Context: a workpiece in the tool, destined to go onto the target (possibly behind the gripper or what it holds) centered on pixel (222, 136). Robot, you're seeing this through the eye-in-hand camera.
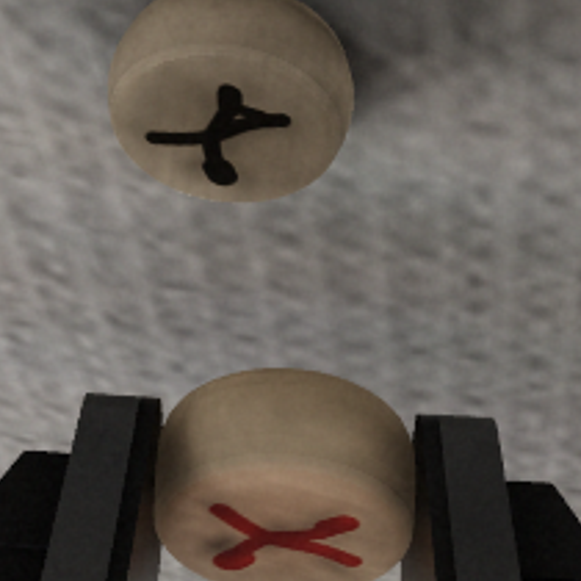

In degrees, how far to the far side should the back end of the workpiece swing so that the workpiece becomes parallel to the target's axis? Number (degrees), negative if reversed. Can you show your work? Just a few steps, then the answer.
Leading end at (286, 434)
10 mm back along its center line: (282, 528)
If it were straight, that would be at (275, 531)
The difference has a component of 4.2 px to the near side
At about 4.87 px/mm, that's 4.2 / 4.87 = 0.9 mm
Its back end leans asin(0.9 / 10) = 5° that way, so its leading end points to the far side
So: 5

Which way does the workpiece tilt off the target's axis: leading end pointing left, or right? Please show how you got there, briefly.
Leading end at (286, 434)
10 mm back along its center line: (282, 528)
If it were straight, that would be at (275, 531)
The difference has a component of 6.4 px right
At about 11.01 px/mm, that's 6.4 / 11.01 = 0.6 mm
Its back end leans asin(0.6 / 10) = 3° that way, so its leading end points left
So: Left

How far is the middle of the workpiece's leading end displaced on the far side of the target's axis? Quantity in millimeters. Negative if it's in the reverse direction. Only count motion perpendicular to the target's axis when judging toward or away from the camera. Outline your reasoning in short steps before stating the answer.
Leading end at (286, 434), target at (222, 136)
Gap along the axis ≈ 24.3 mm
Pushed straight on, it lands at (309, 233)
Its miss has a component of 83.0 px to the far side
Scale that way ≈ 6.02 px/mm
Offset = 83.0 / 6.02 = 13.8 mm
So: 13.8
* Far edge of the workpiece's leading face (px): (274, 499)
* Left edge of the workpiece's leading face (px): (163, 421)
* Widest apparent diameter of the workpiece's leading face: 247 px
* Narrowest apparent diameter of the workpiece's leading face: 140 px
